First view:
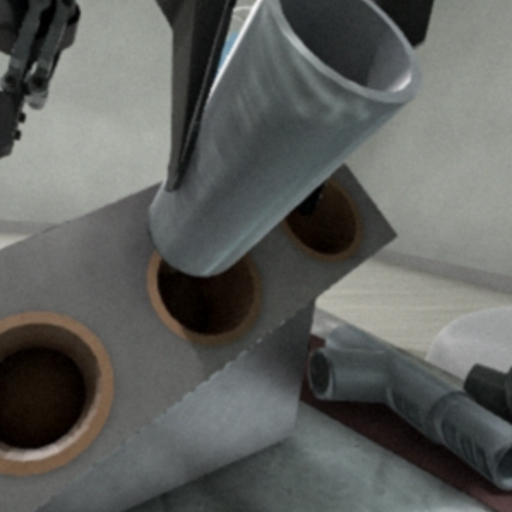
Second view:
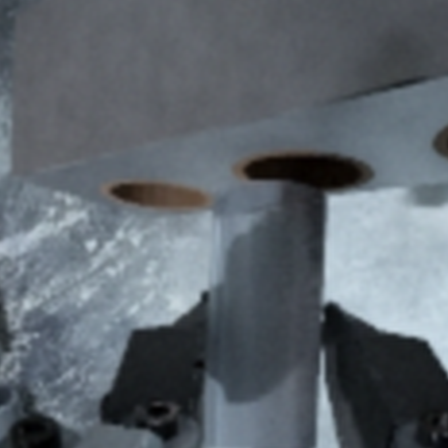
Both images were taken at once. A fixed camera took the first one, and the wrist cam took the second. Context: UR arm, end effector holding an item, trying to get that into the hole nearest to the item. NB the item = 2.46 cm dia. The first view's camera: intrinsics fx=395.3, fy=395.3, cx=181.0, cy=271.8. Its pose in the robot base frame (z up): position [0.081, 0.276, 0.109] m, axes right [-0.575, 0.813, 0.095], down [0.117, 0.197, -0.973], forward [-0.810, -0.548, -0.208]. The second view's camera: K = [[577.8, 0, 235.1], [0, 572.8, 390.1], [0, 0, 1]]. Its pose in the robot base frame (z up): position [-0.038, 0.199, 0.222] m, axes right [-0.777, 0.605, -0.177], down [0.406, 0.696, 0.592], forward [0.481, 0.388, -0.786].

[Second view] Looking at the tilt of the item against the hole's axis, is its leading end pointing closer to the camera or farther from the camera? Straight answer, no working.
Farther

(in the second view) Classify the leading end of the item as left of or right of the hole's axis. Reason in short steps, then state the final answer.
Leading end at [269, 201], hole at [302, 174]
Gap along the axis ≈ 8.9 mm
Pushed straight in, it lands at [272, 159]
Its miss has a component of 30.3 px left
Scale that way ≈ 4.51 px/mm
Offset = 30.3 / 4.51 = 6.7 mm
Final answer: Left

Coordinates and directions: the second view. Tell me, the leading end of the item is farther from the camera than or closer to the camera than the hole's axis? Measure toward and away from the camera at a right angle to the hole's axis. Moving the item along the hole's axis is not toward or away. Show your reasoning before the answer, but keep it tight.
The second view: leading end at [269, 201], hole at [302, 174]
The first view: leading end at [195, 230], hole at [207, 283]
Let g be the gap along the axis, d the offset away from the second view's camera, and s the offset to the right in the second view
s ≈ -6.7 mm
In the second view it looks 5.7 mm out along the axis: 0.96 g + 0.28 d + 0.01 s = 5.7
In the first view it looks -11.9 mm across the axis (down is positive): 0.75 d + 0.66 s = -11.9
Solving: g = 8.9 mm, d = -10.0 mm
Final answer: Closer

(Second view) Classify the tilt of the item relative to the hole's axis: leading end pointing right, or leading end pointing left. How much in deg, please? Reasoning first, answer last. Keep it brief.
Leading end at [269, 201]
50 mm back along its center line: [259, 431]
If it were straight, that would be at [254, 428]
The difference has a component of 5.8 px right
At about 4.57 px/mm, that's 5.8 / 4.57 = 1.3 mm
Its rear end leans asin(1.3 / 50) = 1° that way, so its leading end points left
Final answer: Left, 1°
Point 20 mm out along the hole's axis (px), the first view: [242, 255]
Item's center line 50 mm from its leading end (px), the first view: [331, 52]
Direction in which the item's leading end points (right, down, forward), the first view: [-0.35, 0.40, 0.85]
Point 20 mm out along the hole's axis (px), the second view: [295, 261]
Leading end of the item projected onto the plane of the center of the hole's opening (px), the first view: [183, 244]

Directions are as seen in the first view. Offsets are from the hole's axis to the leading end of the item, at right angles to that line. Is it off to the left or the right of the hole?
left
